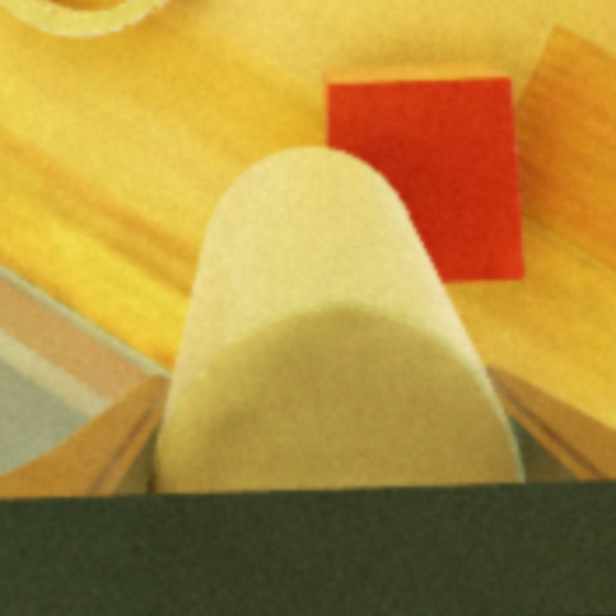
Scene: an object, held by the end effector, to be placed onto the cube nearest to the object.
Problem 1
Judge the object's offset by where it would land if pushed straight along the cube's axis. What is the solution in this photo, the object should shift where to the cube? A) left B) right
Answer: B
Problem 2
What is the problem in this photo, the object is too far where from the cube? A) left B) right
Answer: A
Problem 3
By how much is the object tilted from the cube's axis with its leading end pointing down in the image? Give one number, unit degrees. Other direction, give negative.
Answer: -1.0
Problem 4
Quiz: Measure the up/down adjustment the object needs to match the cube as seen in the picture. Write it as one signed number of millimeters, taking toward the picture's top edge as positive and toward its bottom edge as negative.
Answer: +7 mm
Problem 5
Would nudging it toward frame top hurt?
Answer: No
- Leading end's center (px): (309, 264)
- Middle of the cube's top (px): (424, 180)
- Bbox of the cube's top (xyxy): [326, 76, 527, 290]
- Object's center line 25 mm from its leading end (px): (314, 310)
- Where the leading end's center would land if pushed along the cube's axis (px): (307, 231)
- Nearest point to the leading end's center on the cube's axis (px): (441, 206)
